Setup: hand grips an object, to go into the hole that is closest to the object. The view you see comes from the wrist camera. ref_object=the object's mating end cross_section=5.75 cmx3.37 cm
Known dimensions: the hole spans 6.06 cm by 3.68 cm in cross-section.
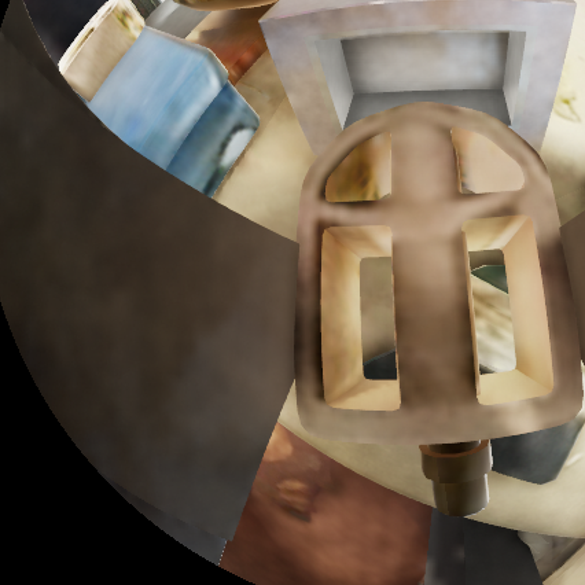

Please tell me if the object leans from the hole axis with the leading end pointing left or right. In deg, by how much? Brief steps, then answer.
Leading end at (422, 137)
50 mm back along its center line: (433, 310)
If it were straight, that would be at (415, 304)
The difference has a component of 19.1 px right
At about 4.34 px/mm, that's 19.1 / 4.34 = 4.4 mm
Its rear end leans asin(4.4 / 50) = 5° that way, so its leading end points left
Answer: 5 degrees left
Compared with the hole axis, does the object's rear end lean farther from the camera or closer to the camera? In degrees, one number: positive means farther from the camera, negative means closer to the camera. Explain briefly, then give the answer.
If it were straight, the object would be seen about 45° from end-on
It's seen about 57° from end-on
Its rear end leans 57 - 45 = 12° farther from the camera, so its leading end points closer to the camera
Answer: 12
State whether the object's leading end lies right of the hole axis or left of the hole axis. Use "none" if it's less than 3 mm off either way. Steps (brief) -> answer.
Leading end at (422, 137), hole at (422, 84)
Gap along the axis ≈ 12.6 mm
Pushed straight in, it lands at (424, 110)
Its miss has a component of 3.6 px right
Scale that way ≈ 3.13 px/mm
Offset = 3.6 / 3.13 = 1.2 mm
Answer: none
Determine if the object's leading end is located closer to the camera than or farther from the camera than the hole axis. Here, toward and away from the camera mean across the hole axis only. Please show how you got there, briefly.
Leading end at (422, 137), hole at (422, 84)
Gap along the axis ≈ 12.6 mm
Pushed straight in, it lands at (424, 110)
Its miss has a component of 25.4 px farther from the camera
Scale that way ≈ 2.44 px/mm
Offset = 25.4 / 2.44 = 10.4 mm
Answer: Farther
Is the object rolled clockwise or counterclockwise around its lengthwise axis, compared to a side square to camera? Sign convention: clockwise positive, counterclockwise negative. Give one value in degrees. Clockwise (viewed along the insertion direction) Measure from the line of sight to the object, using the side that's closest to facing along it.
-1
